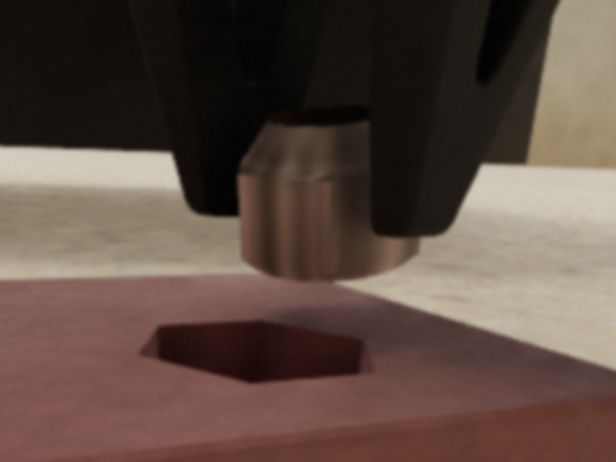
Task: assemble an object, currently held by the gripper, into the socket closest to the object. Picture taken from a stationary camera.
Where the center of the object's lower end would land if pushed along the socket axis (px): (320,324)
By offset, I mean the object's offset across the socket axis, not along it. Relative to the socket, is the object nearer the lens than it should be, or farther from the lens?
Farther
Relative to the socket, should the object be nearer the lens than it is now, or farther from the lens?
Nearer
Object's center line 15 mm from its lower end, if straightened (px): (340,118)
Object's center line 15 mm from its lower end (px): (328,120)
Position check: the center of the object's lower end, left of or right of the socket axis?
Right
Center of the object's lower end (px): (327,254)
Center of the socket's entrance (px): (256,346)
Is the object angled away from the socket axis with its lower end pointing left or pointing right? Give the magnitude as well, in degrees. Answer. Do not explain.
Right, 5.3°
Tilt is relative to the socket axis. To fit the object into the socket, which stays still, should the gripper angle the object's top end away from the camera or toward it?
Angle the top end 11.1 degrees away from the camera.
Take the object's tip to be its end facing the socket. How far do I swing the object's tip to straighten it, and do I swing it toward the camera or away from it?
11.1°, toward the camera
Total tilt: 12.3°
